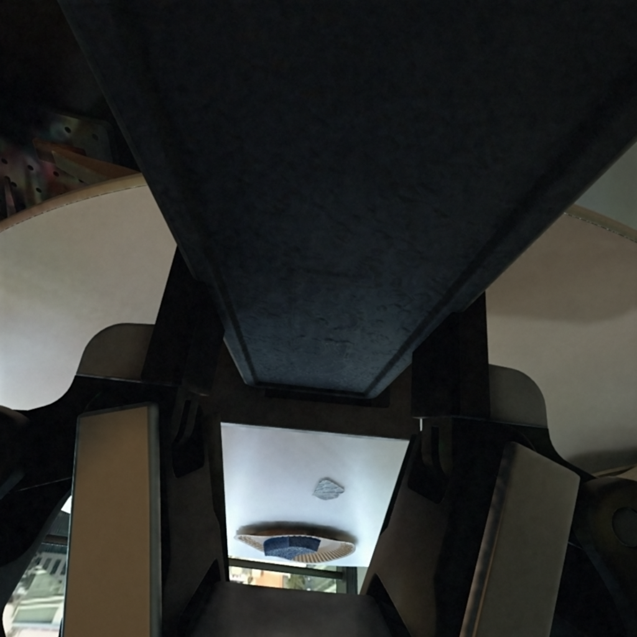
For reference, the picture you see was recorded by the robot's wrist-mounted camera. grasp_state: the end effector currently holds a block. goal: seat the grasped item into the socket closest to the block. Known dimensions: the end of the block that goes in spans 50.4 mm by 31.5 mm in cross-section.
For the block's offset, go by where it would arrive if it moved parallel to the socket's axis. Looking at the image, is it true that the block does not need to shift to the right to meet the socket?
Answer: No
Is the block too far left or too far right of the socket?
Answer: left
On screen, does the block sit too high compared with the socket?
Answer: Yes
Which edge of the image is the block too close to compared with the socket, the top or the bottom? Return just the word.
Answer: top
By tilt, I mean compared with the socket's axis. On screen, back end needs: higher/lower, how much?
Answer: Lower, 5°
